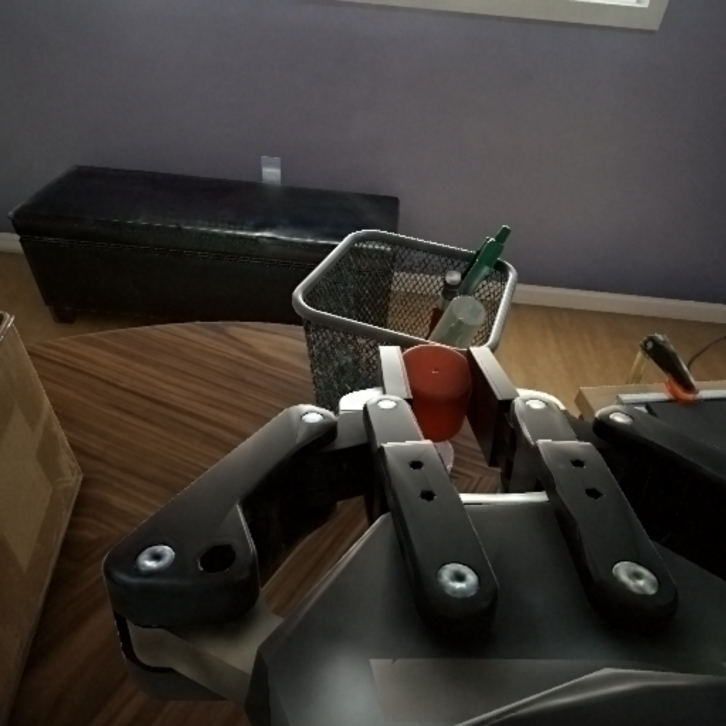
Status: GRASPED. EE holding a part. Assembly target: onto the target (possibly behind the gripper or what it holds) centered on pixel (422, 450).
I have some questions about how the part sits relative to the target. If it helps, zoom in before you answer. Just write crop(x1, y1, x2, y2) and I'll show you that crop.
crop(300, 320, 500, 520)
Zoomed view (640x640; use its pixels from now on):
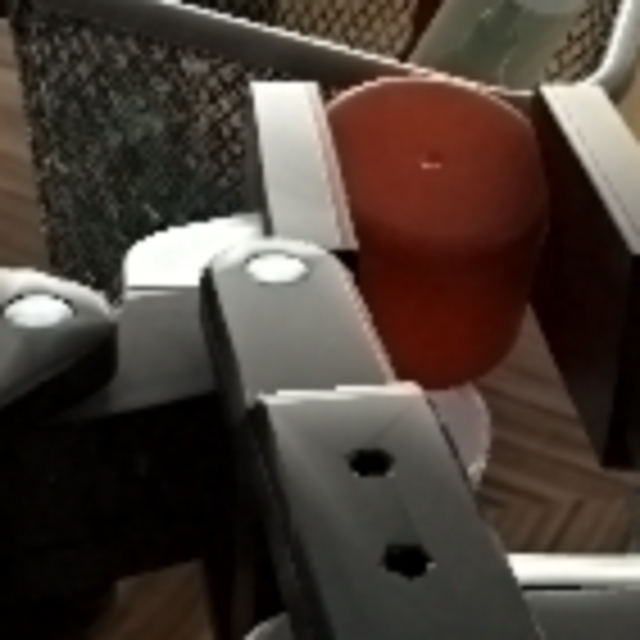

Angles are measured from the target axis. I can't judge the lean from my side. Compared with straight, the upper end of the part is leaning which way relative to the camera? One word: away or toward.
toward

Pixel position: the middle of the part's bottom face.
(402, 295)

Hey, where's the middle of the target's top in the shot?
(391, 415)

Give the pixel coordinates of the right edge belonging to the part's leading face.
(522, 323)

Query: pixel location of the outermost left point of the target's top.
(293, 390)

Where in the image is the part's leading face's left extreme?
(285, 268)

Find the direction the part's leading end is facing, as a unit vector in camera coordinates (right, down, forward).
[-0.04, 0.70, 0.71]

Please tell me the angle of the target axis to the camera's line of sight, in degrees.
42

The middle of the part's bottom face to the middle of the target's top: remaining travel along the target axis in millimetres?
19.2 mm

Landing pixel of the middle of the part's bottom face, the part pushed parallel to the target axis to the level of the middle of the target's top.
(376, 412)

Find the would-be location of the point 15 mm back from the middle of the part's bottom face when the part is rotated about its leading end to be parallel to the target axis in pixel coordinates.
(426, 192)
